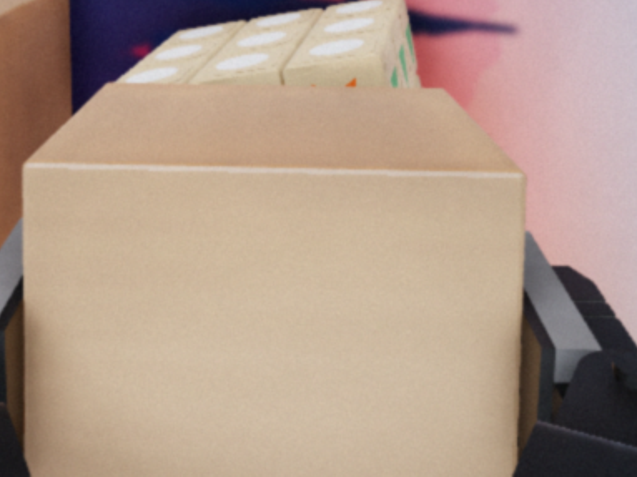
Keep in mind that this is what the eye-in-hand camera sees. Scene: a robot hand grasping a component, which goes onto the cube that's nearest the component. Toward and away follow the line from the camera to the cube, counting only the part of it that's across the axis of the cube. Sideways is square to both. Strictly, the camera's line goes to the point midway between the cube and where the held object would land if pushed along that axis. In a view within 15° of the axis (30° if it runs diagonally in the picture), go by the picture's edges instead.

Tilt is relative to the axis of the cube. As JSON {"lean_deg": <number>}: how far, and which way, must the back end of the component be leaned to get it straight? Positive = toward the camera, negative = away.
{"lean_deg": -10.9}
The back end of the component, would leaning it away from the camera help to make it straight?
Yes
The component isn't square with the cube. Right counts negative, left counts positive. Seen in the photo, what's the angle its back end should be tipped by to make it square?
6.9°
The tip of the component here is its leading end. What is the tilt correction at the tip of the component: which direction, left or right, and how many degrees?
Right, 6.9°
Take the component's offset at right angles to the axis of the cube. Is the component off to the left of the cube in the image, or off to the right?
It's off to the right.
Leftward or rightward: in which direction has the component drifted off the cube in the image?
Rightward
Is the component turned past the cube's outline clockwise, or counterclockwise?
clockwise
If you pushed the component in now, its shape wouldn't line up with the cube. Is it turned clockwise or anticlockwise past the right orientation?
It's turned clockwise past it.
